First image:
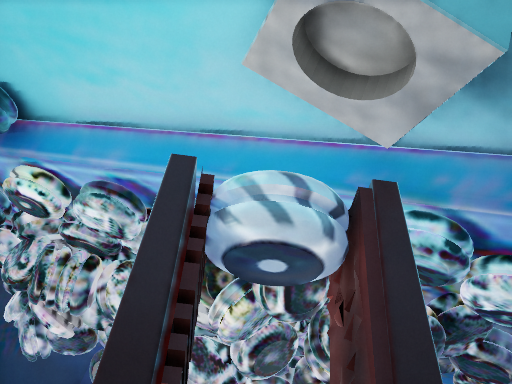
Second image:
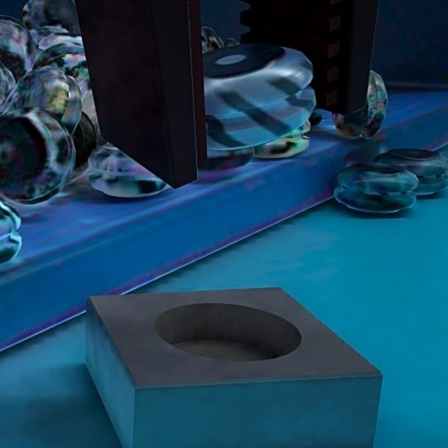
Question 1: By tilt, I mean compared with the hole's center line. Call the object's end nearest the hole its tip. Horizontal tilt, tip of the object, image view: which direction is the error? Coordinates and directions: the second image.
Right

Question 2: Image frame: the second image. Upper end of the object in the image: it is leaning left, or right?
left

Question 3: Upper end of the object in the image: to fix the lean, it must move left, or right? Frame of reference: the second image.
right

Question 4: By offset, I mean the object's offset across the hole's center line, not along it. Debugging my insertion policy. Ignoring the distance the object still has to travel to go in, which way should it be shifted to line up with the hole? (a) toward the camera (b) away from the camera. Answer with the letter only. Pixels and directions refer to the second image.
a

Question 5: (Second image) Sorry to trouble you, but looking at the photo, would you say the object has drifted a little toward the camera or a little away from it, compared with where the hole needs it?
away

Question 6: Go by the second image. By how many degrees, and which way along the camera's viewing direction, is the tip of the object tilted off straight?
11.0° away from the camera
